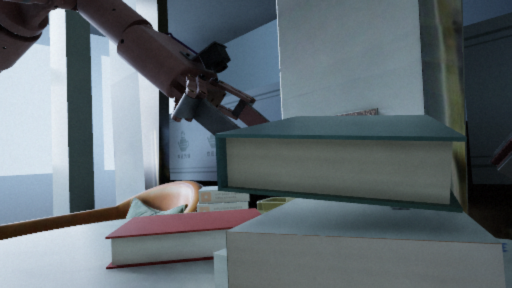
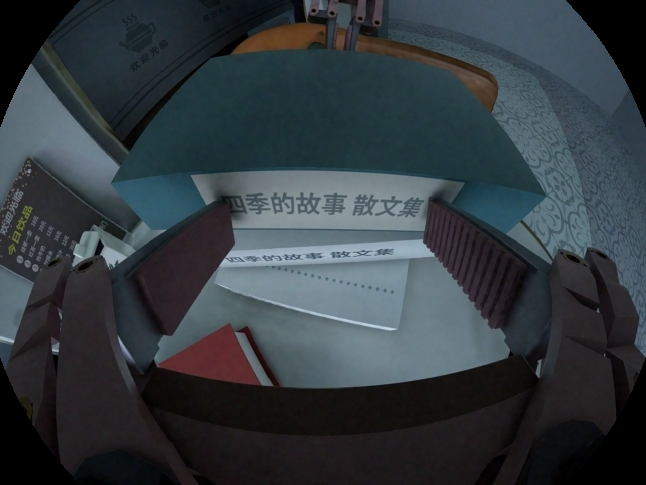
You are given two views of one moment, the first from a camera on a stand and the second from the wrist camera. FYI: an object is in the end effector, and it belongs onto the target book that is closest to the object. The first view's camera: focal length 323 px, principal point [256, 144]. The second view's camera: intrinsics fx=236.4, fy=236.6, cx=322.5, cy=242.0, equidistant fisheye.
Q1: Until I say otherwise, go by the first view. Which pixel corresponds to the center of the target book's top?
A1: [360, 206]

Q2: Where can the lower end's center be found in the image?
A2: [345, 166]

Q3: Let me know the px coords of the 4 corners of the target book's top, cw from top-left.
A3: [225, 231], [308, 192], [439, 191], [503, 243]

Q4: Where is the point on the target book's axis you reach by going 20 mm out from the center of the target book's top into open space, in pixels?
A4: [359, 184]

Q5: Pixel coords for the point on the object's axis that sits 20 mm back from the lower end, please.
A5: [345, 145]

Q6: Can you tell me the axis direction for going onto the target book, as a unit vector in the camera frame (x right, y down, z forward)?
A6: [0.05, 1.00, -0.05]

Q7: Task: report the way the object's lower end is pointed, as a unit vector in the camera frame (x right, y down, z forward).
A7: [0.03, 0.99, 0.14]

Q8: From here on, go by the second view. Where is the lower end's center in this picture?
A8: [334, 136]

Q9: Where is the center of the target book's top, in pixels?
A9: [339, 159]

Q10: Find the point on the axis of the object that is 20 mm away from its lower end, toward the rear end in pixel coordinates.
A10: [336, 111]

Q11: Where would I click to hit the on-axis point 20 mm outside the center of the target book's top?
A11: [337, 142]

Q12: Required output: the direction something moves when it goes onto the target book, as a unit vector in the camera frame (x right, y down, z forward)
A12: [0.12, 0.38, 0.92]

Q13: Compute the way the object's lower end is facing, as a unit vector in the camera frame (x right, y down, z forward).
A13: [-0.04, 0.47, 0.88]

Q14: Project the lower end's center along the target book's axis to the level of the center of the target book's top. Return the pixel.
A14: [338, 169]

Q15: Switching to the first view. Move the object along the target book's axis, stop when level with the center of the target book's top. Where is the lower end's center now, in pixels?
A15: [347, 205]

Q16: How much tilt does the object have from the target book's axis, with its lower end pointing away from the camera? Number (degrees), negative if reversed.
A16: 10

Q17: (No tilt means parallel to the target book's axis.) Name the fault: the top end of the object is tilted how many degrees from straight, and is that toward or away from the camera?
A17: 10 degrees toward the camera

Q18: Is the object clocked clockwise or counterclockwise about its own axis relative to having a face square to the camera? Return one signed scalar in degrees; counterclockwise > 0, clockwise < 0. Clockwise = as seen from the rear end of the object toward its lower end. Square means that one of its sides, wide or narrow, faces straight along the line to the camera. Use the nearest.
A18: -7

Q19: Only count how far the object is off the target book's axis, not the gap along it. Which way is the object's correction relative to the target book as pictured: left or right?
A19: Right

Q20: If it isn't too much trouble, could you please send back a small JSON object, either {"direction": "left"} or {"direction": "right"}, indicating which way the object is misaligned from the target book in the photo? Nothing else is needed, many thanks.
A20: {"direction": "left"}

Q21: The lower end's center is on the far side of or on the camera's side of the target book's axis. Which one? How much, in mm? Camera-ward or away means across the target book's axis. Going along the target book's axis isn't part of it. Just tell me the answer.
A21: 2.9 mm to the far side

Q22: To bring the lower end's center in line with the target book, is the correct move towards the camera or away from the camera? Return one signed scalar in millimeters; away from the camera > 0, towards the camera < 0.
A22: -2.9
